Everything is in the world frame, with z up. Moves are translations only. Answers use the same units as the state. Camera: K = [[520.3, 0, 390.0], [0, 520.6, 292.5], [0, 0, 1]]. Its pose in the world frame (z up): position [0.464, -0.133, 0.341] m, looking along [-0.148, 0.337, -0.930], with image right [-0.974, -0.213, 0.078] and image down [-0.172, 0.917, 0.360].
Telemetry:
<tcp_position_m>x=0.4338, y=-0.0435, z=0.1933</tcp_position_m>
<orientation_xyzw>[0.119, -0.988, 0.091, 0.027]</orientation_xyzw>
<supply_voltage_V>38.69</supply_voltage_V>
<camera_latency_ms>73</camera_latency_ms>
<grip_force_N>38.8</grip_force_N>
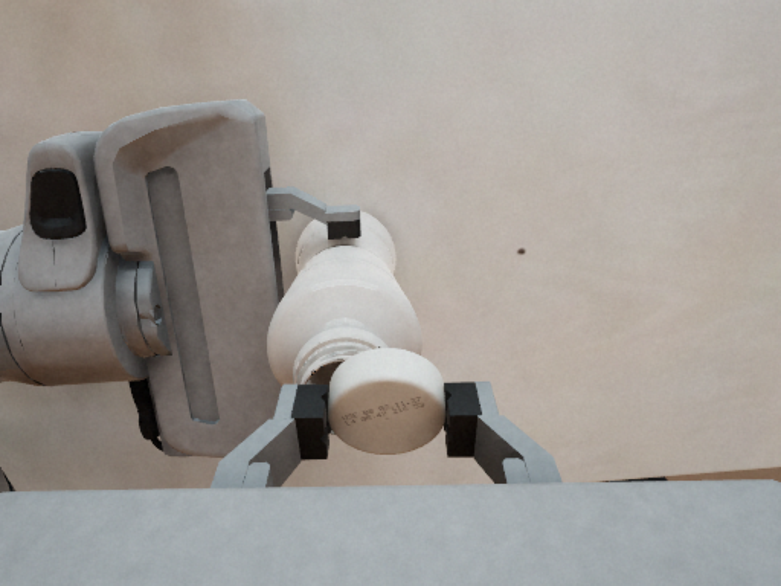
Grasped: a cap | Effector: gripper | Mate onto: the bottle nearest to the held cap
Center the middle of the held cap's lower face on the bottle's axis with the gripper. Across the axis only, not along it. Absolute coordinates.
x=0.4459, y=-0.0317, z=0.1933

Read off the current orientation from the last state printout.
[0.119, -0.988, 0.091, 0.027]
